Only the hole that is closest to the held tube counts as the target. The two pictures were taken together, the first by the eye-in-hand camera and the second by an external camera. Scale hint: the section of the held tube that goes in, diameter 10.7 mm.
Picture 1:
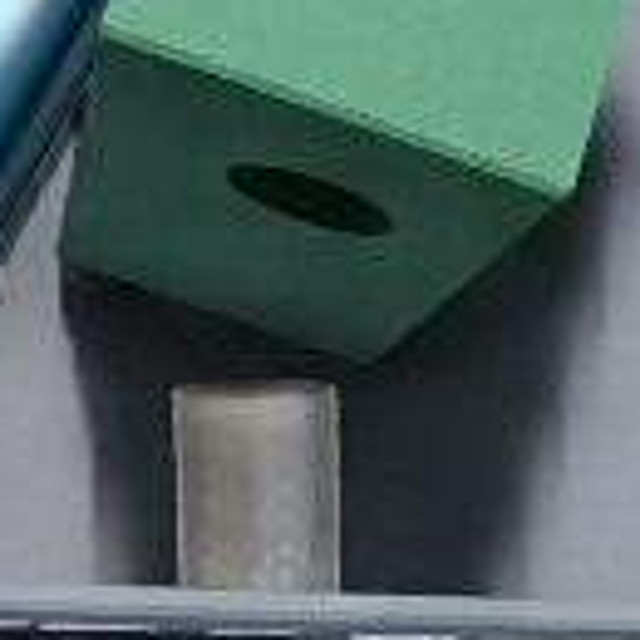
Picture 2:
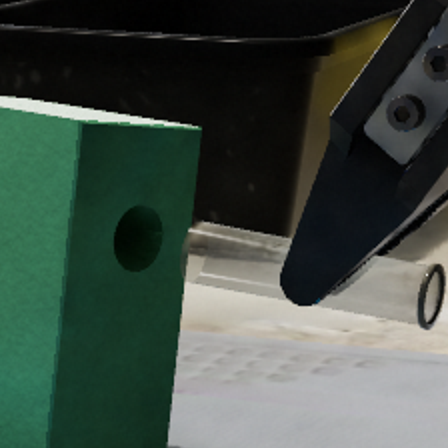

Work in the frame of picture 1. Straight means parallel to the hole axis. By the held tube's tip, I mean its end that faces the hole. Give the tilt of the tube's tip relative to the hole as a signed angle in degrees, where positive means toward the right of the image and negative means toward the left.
-19.6°

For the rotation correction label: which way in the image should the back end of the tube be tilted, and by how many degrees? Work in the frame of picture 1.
Left, 19.6°

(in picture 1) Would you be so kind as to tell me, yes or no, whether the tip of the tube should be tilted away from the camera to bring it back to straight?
Yes

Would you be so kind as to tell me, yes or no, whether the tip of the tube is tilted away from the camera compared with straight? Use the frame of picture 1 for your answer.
No

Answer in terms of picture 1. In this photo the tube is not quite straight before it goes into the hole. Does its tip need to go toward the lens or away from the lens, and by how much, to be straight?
Away from the lens, 3.2°
